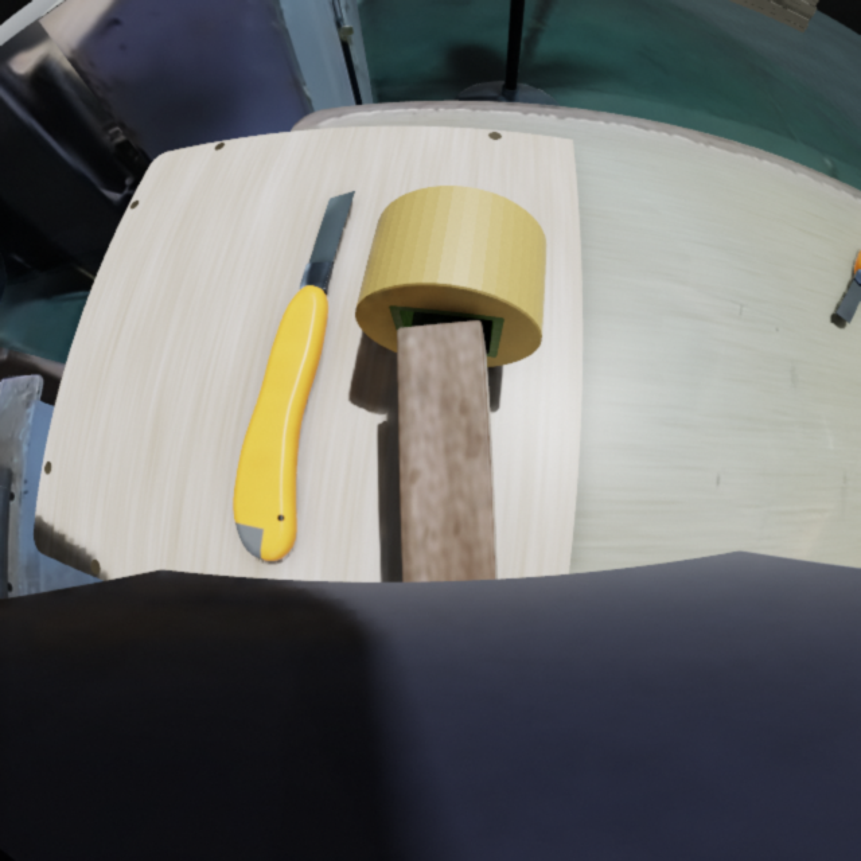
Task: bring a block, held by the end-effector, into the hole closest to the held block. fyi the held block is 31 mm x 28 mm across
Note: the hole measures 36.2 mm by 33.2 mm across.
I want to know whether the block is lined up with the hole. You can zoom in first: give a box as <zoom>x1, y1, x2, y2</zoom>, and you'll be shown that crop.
<zoom>210, 170, 710, 670</zoom>
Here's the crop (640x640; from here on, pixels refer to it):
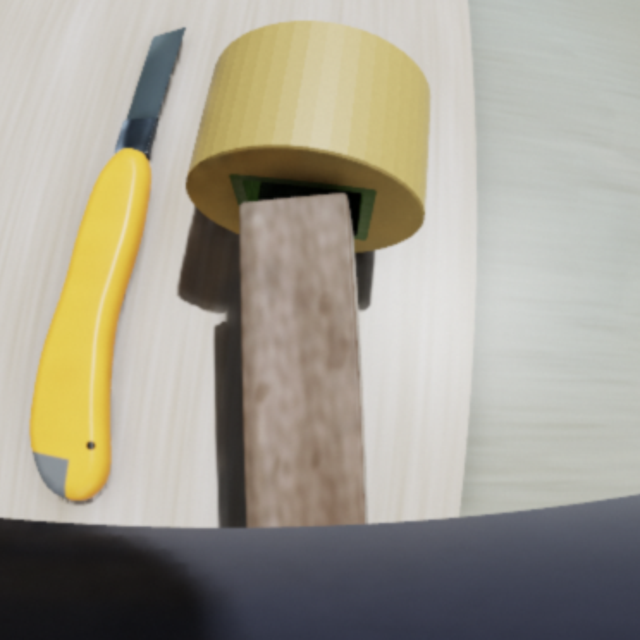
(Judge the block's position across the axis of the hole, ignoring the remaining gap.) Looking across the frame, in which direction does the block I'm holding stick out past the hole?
To the left.
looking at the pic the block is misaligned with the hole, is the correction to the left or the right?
to the right
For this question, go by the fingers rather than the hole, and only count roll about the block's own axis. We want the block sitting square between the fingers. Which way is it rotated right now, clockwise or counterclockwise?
Right now it's rotated counterclockwise, by 7°.
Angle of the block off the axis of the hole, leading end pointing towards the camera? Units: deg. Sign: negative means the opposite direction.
1
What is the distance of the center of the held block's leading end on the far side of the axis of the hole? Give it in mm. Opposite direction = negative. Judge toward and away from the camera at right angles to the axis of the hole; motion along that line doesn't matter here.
-8
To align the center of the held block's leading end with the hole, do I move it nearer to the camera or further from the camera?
Further
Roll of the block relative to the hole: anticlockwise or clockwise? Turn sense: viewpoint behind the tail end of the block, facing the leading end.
Anticlockwise
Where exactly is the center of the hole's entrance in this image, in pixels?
(303, 209)
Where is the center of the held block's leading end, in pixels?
(299, 215)
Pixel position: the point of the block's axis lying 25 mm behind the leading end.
(302, 294)
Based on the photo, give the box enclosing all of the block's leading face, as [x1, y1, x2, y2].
[238, 191, 352, 235]
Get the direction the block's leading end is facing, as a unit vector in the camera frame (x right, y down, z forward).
[-0.03, -0.98, 0.19]
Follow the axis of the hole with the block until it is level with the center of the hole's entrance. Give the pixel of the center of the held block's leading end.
(301, 198)
